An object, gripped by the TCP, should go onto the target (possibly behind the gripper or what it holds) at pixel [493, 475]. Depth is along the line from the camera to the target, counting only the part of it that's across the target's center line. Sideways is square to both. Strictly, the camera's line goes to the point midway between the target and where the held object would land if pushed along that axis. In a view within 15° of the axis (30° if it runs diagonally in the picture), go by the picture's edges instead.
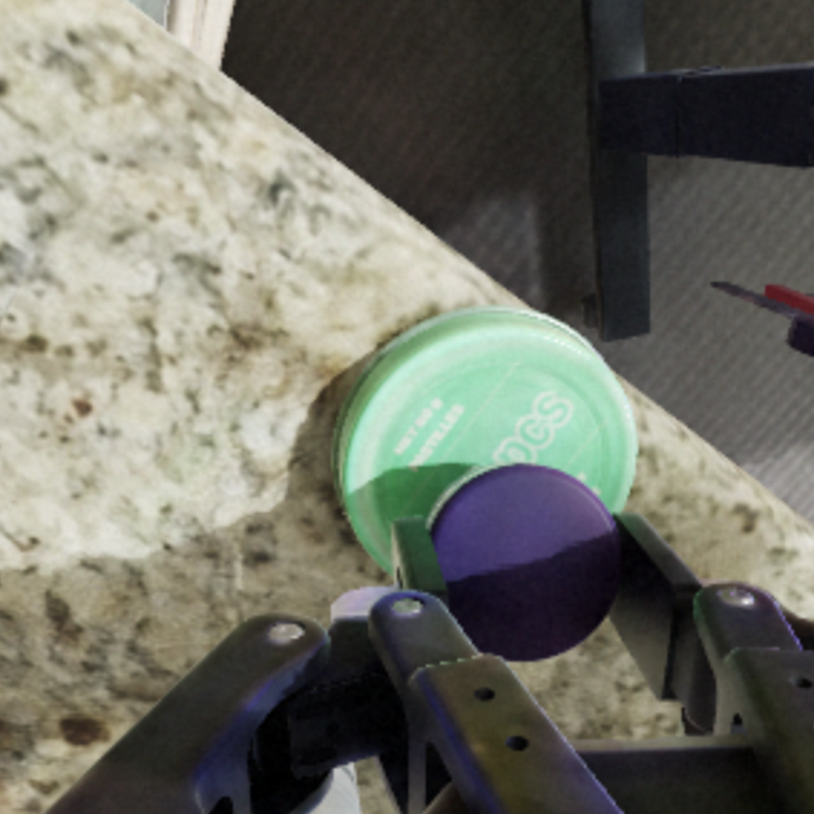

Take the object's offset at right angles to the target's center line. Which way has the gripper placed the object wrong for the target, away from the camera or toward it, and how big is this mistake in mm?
Away from the camera, 8.9 mm.

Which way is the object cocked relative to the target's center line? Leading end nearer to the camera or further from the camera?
further

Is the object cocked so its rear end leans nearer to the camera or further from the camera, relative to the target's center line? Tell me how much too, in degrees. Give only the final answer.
nearer, 22°

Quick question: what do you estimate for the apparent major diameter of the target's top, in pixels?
305 px

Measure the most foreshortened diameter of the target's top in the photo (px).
265 px

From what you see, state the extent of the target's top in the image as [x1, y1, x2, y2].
[342, 326, 638, 602]

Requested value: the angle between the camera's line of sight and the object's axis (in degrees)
14°

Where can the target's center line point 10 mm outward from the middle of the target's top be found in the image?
(505, 494)

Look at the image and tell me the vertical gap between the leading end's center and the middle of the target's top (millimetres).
18.0 mm

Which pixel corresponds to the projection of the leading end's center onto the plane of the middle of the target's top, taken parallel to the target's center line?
(490, 515)

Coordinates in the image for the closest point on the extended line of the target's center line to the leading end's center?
(515, 510)
